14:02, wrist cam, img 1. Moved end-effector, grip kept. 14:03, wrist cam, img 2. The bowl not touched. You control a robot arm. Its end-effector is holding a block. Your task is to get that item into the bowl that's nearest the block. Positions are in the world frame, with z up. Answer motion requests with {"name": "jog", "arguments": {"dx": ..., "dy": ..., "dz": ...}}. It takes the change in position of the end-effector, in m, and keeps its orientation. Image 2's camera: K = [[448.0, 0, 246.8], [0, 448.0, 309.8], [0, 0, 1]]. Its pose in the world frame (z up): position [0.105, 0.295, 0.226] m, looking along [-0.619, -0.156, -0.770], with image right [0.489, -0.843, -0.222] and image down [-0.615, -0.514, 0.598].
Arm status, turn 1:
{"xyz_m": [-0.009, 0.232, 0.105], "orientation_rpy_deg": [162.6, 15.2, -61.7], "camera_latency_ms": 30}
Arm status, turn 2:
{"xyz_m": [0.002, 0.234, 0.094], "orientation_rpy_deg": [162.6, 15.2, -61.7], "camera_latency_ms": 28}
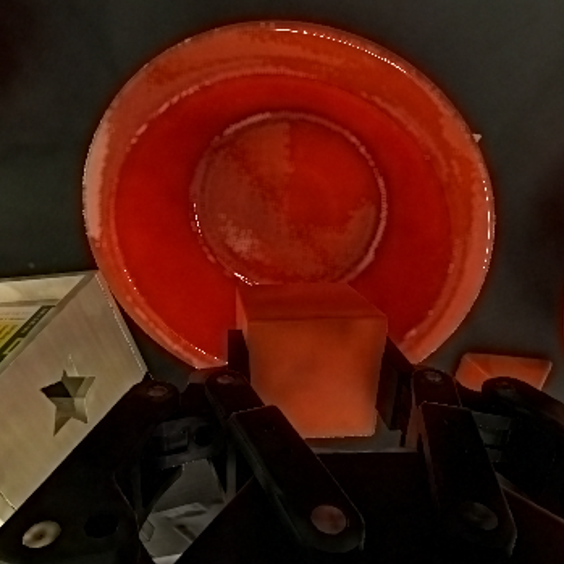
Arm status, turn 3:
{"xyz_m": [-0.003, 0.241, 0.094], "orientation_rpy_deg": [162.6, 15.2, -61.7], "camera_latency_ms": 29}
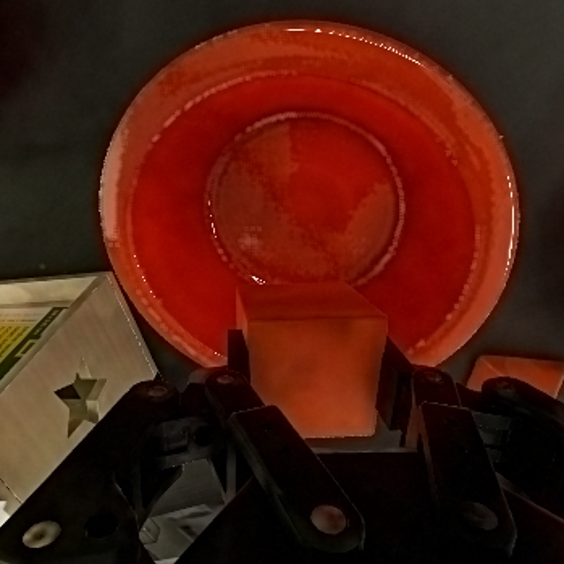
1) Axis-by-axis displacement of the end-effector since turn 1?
[0.006, 0.009, -0.011]
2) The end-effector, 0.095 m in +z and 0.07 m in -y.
{"name": "jog", "arguments": {"dx": 0.000, "dy": -0.070, "dz": 0.095}}
